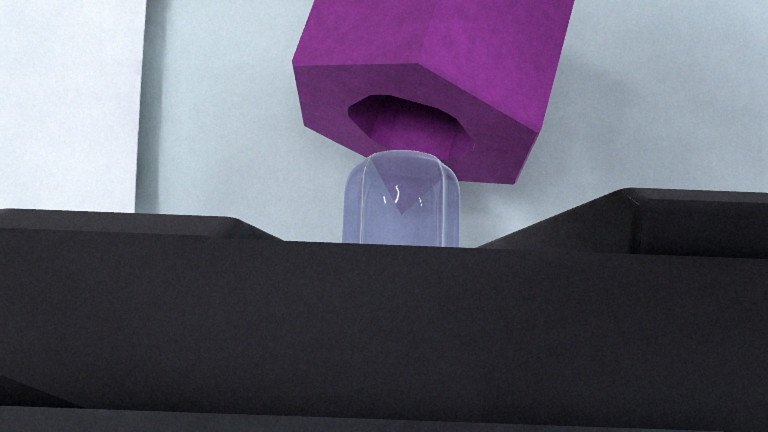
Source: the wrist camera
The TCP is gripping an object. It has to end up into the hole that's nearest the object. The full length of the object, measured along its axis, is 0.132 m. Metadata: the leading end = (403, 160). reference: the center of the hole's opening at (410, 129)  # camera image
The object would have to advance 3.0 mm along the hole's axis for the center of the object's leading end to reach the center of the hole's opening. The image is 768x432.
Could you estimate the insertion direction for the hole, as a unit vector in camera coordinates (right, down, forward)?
[0.28, -0.91, 0.30]
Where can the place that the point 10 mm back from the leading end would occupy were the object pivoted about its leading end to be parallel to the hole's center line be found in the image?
(385, 216)
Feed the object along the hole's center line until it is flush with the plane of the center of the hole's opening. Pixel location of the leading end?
(407, 144)
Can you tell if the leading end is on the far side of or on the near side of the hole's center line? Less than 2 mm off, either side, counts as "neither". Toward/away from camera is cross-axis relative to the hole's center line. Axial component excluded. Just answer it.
Far side
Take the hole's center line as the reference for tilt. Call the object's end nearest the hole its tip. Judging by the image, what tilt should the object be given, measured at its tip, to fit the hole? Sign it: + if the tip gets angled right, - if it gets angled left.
14°
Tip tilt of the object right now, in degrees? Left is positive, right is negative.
+14°
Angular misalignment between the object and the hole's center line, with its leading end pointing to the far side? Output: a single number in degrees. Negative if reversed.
3
